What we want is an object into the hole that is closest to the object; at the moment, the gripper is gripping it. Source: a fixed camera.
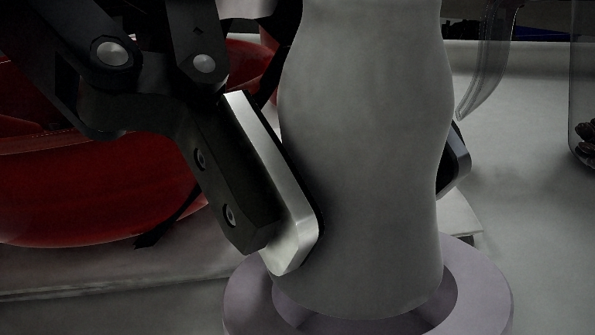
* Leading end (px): (353,259)
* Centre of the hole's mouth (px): (362,285)
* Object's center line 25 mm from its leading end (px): (359,174)
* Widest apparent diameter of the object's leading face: 177 px
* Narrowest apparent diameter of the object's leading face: 107 px
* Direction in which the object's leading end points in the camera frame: [-0.01, 0.88, 0.47]
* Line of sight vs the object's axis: 53 degrees
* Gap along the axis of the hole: 4.1 mm
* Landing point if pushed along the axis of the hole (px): (353,273)
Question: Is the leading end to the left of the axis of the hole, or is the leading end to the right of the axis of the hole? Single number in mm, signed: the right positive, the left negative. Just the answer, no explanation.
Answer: -2.2
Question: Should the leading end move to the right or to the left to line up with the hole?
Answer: Right
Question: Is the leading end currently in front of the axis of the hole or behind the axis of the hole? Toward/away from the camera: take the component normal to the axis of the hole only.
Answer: Behind
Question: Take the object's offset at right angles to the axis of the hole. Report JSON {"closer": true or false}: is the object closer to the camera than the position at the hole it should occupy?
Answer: {"closer": false}
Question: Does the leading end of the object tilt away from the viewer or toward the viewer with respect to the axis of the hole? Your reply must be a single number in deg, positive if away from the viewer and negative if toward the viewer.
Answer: 5
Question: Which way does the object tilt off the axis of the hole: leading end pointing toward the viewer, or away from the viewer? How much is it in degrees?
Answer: 5 degrees away
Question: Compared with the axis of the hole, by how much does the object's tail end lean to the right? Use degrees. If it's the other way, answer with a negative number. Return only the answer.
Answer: 5
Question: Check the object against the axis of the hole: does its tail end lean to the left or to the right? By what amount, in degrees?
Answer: 5 degrees right
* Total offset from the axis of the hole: 5.9 mm
